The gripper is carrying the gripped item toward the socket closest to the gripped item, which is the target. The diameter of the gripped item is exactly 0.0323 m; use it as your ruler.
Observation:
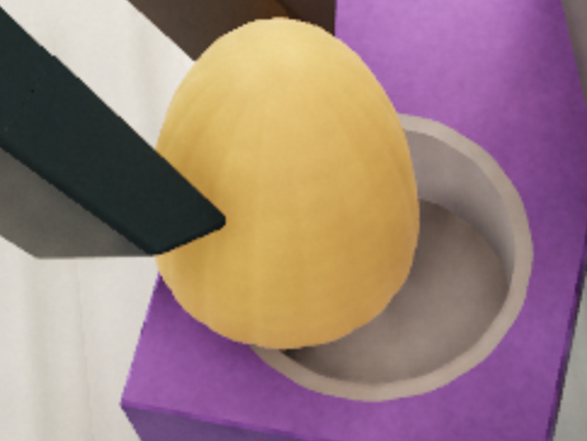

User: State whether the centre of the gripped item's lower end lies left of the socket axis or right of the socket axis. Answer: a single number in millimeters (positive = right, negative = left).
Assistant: -10.4
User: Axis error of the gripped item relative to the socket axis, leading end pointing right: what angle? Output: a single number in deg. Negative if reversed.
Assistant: -4
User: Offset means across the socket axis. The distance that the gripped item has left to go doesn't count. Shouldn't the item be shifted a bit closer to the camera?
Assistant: Yes
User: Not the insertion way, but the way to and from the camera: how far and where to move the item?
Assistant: 3.3 mm closer to the camera
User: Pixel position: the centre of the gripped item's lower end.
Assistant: x=286, y=227
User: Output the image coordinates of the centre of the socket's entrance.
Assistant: x=376, y=251
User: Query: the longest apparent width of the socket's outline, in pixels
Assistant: 281 px
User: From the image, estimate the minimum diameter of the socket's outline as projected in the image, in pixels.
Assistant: 256 px
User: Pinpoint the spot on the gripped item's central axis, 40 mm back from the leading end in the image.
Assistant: x=278, y=69
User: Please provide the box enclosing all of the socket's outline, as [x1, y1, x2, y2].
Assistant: [234, 126, 515, 384]
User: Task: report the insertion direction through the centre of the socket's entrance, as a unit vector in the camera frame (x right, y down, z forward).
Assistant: [-0.07, 0.37, 0.93]
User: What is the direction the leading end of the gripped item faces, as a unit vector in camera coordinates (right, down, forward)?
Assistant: [-0.14, 0.39, 0.91]
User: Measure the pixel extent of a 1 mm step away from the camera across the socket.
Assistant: 7.3
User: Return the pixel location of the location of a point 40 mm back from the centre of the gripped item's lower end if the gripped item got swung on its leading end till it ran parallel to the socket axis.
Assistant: x=249, y=77
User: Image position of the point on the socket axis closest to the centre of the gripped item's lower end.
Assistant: x=374, y=237
